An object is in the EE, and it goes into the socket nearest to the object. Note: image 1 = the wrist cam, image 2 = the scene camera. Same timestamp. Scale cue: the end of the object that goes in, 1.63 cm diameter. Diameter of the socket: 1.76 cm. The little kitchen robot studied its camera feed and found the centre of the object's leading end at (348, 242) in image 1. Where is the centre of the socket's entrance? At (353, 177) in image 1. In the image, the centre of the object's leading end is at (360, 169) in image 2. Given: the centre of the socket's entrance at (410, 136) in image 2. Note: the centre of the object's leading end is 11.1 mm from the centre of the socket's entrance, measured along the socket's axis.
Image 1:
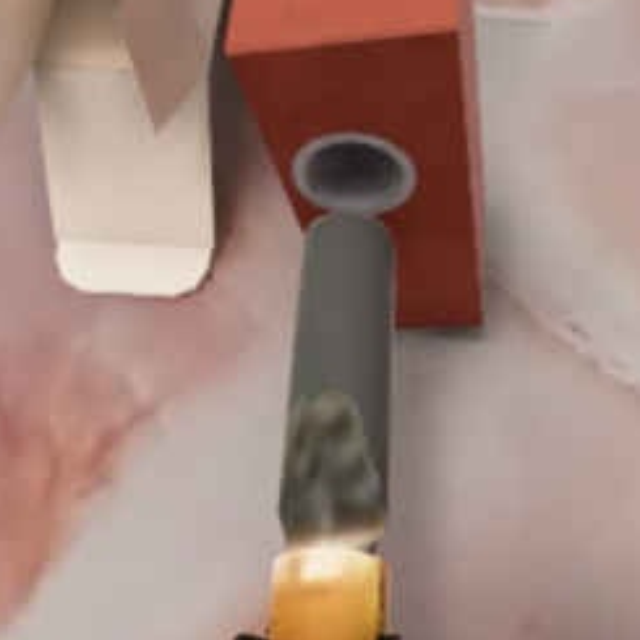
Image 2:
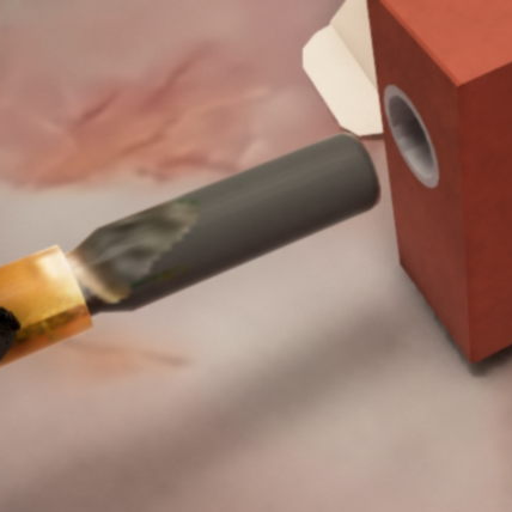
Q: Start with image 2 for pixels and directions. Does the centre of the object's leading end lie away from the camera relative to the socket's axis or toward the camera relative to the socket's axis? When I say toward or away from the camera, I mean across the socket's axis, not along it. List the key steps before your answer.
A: Image 2: leading end at (360, 169), socket at (410, 136)
Image 1: leading end at (348, 242), socket at (353, 177)
Let g be the gap along the axis, d the offset away from image 2's camera, and s the offset downward in image 2
s ≈ 1.7 mm
In image 2 it looks 11.5 mm out along the axis: 0.95 g + 0.3 d = 11.5
In image 1 it looks 0.1 mm across the axis (right is positive): -0.46 d + 0.89 s = 0.1
Solving: g = 11.1 mm, d = 3.1 mm
Answer: away

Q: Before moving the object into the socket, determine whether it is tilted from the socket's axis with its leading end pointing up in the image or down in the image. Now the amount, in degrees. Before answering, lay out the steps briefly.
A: Leading end at (360, 169)
50 mm back along its center line: (122, 266)
If it were straight, that would be at (124, 277)
The difference has a component of 10.8 px up in the image
At about 5.45 px/mm, that's 10.8 / 5.45 = 2.0 mm
Its tail end leans asin(2.0 / 50) = 2° that way, so its leading end points down in the image
Answer: 2° down

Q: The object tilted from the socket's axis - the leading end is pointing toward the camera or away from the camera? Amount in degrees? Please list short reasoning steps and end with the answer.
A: If it were straight, the object would be seen about 76° from end-on
It's seen about 69° from end-on
Its tail end leans 76 - 69 = 7° toward the camera, so its leading end points away from the camera
Answer: 7° away
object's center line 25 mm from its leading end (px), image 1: (341, 362)
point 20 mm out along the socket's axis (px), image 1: (345, 275)
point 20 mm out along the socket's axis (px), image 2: (319, 178)
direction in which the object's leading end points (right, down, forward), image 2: [0.87, -0.38, 0.32]
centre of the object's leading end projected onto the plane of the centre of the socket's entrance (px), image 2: (409, 146)
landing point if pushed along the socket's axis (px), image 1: (353, 190)
